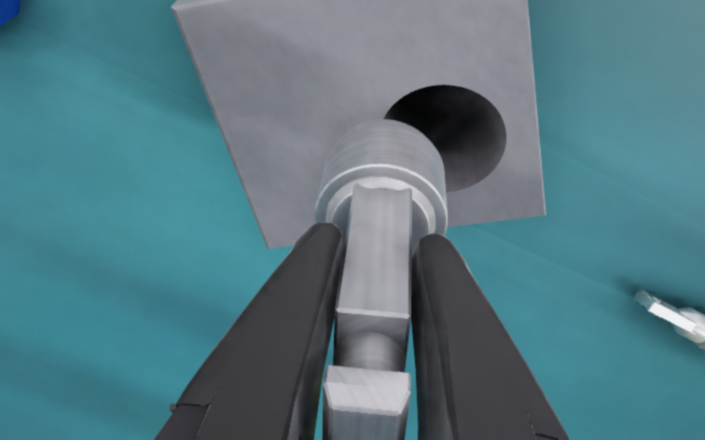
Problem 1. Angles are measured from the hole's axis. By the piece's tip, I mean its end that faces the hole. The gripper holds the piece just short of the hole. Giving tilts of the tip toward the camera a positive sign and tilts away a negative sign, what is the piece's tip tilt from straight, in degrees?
-2°
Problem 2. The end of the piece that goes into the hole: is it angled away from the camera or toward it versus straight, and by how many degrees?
Away from the camera, 2°
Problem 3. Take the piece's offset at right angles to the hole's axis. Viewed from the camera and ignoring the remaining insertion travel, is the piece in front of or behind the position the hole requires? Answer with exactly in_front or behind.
in_front
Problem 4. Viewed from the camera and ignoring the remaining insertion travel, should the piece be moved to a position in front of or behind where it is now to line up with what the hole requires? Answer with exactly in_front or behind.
behind
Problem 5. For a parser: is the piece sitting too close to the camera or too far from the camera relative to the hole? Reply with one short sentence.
It is too close to the camera.
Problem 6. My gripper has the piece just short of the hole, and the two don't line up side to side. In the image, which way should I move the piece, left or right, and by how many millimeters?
Right, 11.1 mm
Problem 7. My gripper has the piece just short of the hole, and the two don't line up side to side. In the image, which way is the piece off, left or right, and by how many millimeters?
Left, 11.1 mm
